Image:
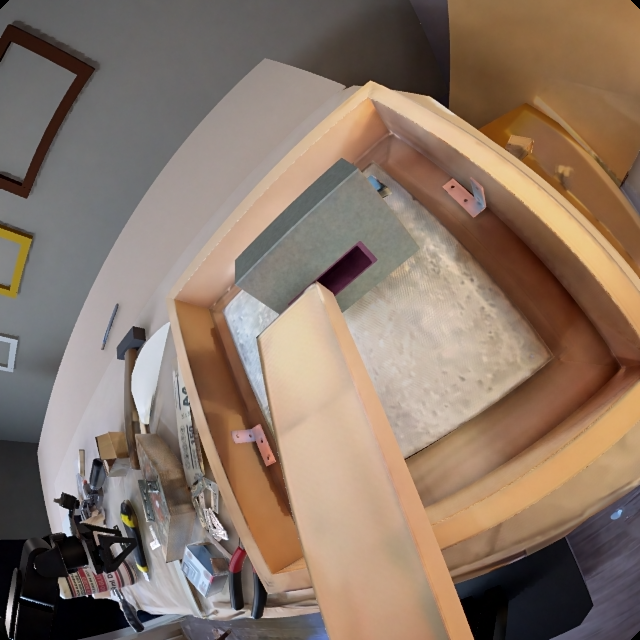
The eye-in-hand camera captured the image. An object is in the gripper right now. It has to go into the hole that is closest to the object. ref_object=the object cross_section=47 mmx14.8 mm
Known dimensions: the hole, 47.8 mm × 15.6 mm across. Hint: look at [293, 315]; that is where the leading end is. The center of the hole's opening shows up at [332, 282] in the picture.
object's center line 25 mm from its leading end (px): [303, 349]
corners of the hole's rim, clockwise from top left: [292, 302], [356, 245], [373, 262], [310, 315]
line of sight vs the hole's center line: 37°
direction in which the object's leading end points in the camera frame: [-0.26, -0.67, 0.70]
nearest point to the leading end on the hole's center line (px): [337, 292]
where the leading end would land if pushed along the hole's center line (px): [290, 303]
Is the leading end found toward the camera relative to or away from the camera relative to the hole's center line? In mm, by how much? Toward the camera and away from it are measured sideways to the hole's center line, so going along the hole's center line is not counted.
5 mm away
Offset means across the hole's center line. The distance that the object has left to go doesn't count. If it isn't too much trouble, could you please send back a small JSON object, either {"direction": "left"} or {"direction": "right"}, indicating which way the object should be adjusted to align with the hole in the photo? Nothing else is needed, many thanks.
{"direction": "right"}
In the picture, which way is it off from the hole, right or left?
left
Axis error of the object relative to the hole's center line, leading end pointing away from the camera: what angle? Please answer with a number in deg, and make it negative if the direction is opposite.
-3
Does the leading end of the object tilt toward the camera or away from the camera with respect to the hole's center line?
toward
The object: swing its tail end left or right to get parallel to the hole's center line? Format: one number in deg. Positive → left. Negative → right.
1
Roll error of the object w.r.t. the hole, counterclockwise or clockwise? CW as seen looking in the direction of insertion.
counterclockwise
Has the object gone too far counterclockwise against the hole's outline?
Yes
